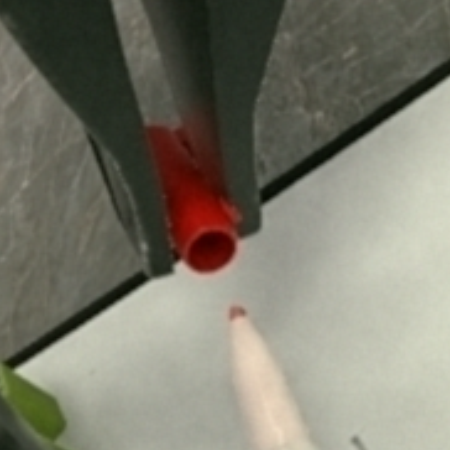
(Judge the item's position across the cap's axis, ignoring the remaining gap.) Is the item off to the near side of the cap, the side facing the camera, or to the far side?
far

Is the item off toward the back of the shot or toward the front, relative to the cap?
Toward the back

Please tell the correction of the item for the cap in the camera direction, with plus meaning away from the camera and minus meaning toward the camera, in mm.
-9.6 mm

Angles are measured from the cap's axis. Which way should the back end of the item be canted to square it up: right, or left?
It should be canted right.

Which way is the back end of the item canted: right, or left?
It's canted left.

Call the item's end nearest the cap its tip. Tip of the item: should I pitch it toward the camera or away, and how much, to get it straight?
Away, 5°
